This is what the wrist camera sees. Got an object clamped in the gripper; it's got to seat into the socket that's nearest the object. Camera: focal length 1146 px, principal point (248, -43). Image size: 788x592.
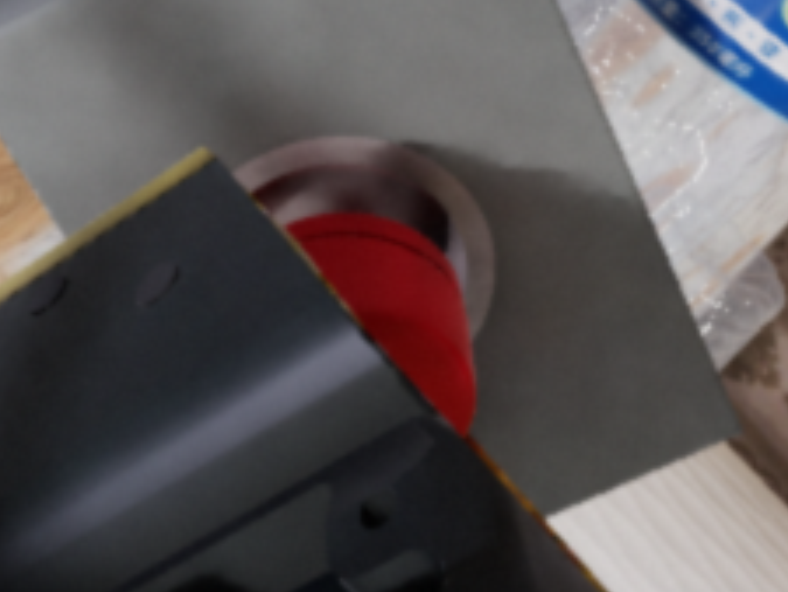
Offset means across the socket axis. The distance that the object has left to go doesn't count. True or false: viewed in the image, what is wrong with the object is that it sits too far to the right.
True

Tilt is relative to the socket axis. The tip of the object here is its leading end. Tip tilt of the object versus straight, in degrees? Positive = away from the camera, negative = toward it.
-6°

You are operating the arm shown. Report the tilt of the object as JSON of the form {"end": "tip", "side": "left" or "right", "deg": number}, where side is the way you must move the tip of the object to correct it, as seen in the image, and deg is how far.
{"end": "tip", "side": "left", "deg": 8}

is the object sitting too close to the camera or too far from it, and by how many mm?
too far from the camera, 1.4 mm
